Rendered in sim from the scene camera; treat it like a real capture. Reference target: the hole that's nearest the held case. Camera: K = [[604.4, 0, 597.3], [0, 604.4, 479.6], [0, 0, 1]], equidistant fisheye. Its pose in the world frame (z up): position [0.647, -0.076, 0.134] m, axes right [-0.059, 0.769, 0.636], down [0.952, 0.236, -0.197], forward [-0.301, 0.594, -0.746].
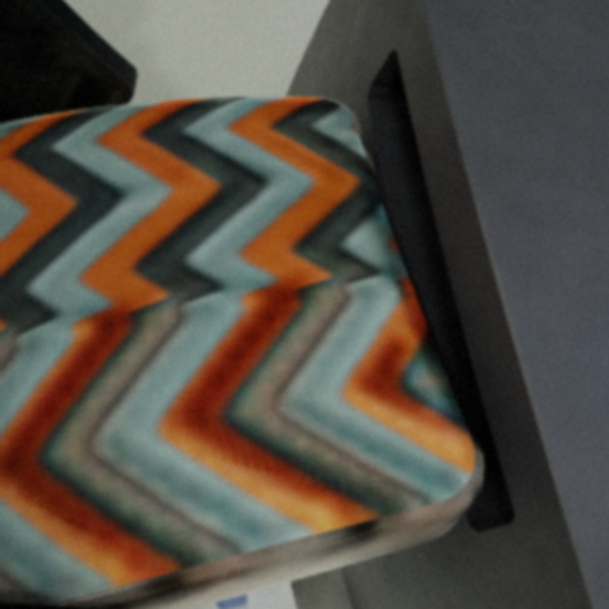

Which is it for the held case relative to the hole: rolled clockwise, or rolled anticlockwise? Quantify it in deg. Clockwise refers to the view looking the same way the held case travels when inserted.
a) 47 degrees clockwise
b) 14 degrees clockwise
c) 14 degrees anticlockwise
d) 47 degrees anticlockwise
c
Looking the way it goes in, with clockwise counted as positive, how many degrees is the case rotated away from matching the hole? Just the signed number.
-14
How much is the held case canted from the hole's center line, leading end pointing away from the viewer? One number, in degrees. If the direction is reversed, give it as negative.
-4
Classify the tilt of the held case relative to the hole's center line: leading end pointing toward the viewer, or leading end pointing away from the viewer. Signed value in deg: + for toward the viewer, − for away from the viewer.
4
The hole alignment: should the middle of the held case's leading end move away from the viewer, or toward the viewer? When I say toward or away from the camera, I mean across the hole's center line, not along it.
toward
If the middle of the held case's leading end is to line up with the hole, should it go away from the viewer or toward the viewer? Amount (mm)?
toward, 3 mm
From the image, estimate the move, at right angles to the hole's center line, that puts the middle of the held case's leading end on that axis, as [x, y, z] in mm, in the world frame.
[0.1, 0.0, 2.9]
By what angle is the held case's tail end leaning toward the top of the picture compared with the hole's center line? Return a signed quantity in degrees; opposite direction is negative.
-1
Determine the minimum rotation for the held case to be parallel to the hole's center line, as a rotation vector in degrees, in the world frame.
[-3, -2, 1]
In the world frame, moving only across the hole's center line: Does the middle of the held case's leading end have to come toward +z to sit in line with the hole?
yes
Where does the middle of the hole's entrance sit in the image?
(421, 262)
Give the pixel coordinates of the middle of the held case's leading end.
(395, 271)
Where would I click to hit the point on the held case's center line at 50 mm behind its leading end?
(57, 315)
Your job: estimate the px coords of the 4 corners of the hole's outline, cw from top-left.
(395, 45), (517, 522), (471, 534), (366, 92)
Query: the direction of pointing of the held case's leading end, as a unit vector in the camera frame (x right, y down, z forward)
[0.76, -0.21, 0.62]
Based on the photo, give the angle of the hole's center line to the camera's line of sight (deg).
62 degrees
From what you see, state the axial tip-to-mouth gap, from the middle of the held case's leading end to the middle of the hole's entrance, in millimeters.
3 mm
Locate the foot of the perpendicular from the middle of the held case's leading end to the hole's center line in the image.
(402, 262)
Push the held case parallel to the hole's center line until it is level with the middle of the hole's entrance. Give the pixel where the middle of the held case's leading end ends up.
(413, 270)
